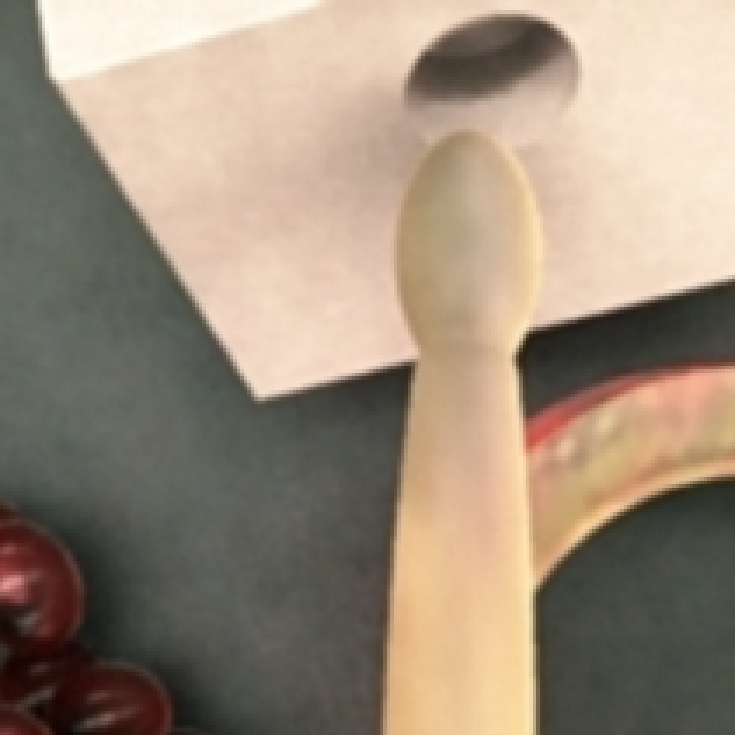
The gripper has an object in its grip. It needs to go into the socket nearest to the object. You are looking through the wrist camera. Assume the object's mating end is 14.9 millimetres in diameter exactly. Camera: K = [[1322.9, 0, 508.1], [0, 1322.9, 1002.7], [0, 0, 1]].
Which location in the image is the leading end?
(469, 133)
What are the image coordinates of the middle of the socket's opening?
(491, 89)
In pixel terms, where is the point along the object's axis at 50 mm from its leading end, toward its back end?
(460, 649)
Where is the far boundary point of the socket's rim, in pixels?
(502, 153)
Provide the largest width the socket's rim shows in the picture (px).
182 px
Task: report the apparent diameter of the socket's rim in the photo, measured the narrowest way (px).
136 px
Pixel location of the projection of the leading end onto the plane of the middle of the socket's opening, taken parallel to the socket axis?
(462, 91)
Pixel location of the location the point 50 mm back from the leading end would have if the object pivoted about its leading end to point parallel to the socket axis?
(558, 610)
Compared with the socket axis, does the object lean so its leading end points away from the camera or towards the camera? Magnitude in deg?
towards, 14 degrees
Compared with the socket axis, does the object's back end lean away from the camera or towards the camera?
away
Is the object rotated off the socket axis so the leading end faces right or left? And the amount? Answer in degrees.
right, 13 degrees
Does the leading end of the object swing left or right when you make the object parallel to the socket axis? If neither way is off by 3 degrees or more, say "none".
left
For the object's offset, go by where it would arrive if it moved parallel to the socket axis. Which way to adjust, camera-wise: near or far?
Far.
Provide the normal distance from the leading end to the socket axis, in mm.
3.0 mm
